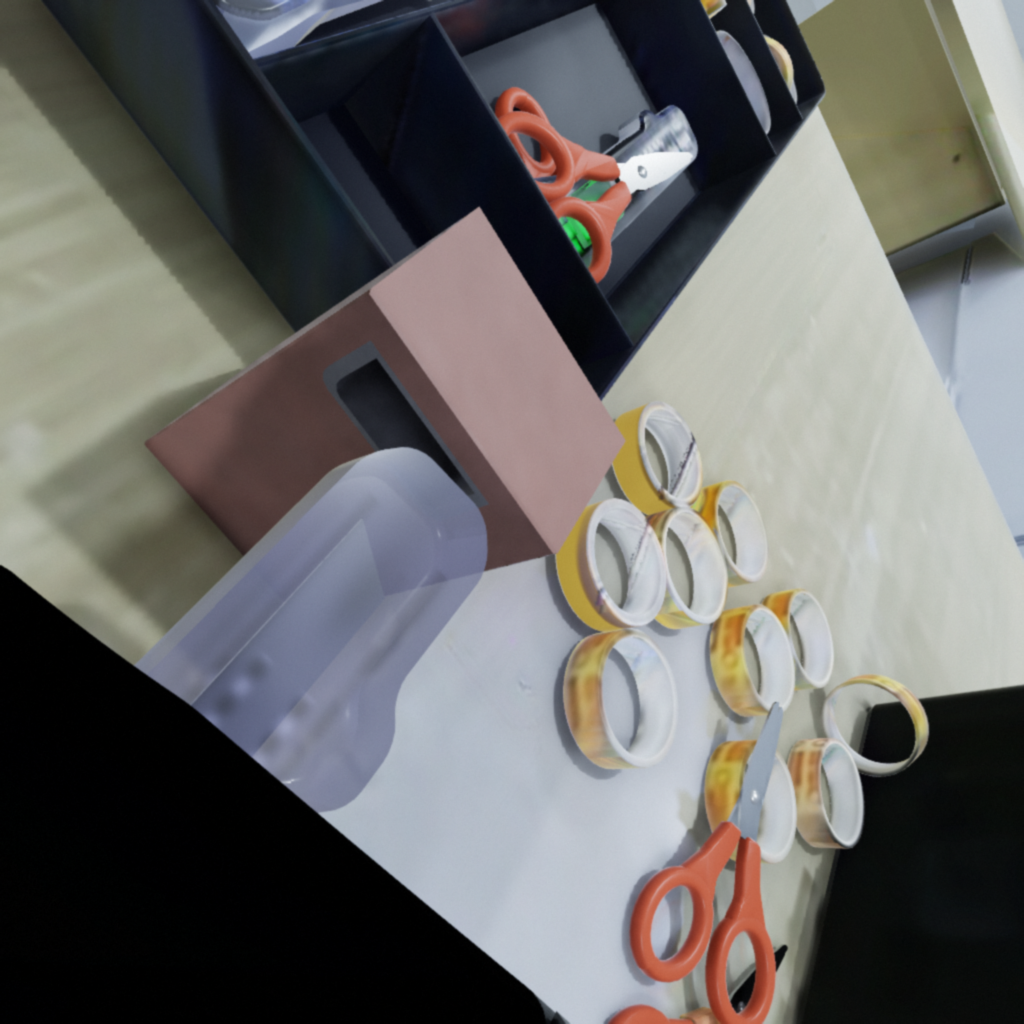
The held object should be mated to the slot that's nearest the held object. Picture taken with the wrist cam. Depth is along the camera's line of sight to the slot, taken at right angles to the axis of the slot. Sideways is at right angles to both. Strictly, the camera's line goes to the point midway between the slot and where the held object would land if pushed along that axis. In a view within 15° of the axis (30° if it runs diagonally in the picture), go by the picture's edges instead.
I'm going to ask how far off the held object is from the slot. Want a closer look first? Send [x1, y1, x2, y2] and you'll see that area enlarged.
[40, 250, 660, 870]
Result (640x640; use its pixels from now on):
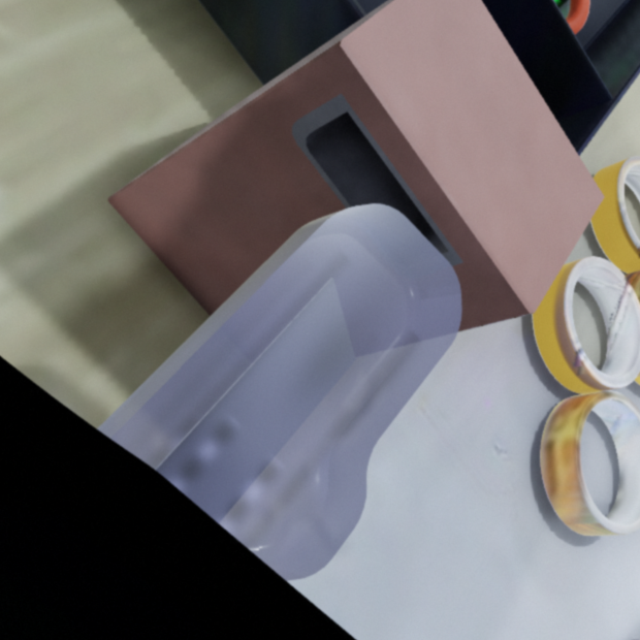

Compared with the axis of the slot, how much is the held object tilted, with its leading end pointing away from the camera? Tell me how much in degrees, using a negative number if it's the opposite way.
-13

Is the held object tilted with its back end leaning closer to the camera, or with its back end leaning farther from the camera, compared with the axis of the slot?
farther

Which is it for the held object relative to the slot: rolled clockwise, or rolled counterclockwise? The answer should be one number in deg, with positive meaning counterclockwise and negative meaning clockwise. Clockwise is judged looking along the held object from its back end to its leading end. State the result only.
1

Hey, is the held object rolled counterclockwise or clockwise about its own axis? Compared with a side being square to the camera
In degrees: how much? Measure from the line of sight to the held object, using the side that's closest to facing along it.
19° clockwise

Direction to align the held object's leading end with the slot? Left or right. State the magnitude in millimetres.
8.1 mm left

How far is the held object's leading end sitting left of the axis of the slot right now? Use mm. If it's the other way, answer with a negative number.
-8.1

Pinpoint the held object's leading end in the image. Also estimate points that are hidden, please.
[411, 247]

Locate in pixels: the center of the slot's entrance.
[374, 195]

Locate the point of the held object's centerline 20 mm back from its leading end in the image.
[311, 362]

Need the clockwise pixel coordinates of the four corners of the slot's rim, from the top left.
[299, 139], [347, 111], [448, 251], [398, 268]

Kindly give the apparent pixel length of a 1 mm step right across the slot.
7.4

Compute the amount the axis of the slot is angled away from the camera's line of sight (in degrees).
48

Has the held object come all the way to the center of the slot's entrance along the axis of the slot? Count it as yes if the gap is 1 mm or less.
no

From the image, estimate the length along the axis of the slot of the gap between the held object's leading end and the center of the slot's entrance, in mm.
6.6

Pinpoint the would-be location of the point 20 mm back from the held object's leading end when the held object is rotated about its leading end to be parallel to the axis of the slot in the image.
[324, 351]

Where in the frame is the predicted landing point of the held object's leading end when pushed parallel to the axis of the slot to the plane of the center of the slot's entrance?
[435, 218]

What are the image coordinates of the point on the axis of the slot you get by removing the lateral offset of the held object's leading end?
[348, 222]
